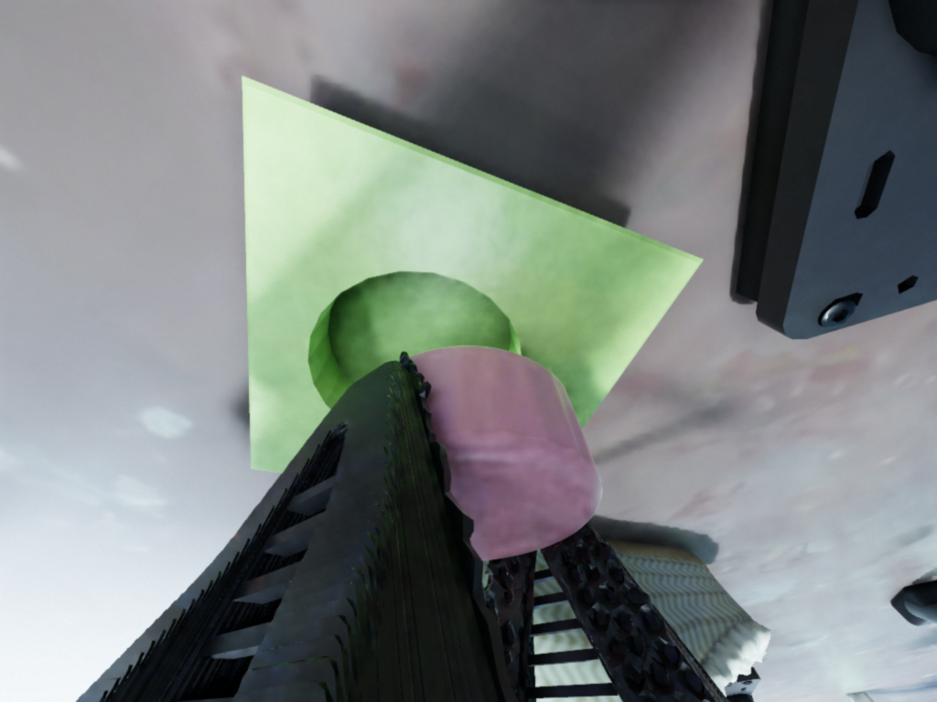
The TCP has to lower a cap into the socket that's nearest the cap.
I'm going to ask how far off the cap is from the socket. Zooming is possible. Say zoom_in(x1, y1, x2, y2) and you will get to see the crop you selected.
zoom_in(160, 40, 670, 550)
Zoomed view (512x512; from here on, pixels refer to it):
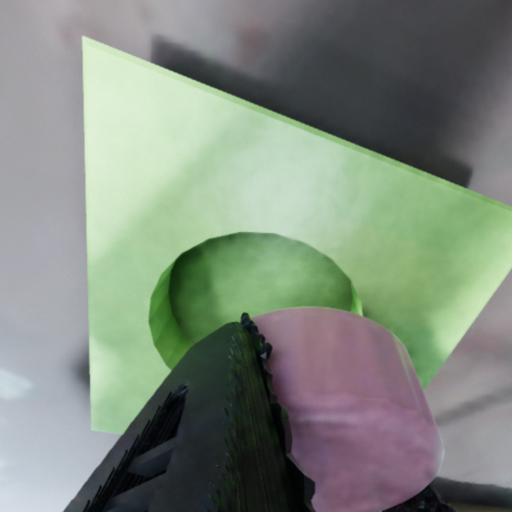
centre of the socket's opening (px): (259, 334)
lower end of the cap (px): (305, 380)
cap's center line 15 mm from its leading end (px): (307, 435)
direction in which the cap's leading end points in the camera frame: [-0.05, -0.66, 0.75]
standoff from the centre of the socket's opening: 7.7 mm
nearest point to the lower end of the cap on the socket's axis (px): (257, 353)
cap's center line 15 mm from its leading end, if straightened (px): (309, 428)
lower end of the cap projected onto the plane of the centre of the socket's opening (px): (303, 360)
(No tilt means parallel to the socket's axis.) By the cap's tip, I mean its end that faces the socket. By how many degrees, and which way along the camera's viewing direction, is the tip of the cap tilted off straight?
10° toward the camera
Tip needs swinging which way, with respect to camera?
Away from the camera.
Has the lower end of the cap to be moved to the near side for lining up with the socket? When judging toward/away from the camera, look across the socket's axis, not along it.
yes
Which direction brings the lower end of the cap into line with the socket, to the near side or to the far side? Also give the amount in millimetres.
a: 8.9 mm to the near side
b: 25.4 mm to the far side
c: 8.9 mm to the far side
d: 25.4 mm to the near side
a
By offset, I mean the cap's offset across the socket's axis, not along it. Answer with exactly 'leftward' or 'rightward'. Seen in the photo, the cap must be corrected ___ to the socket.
leftward
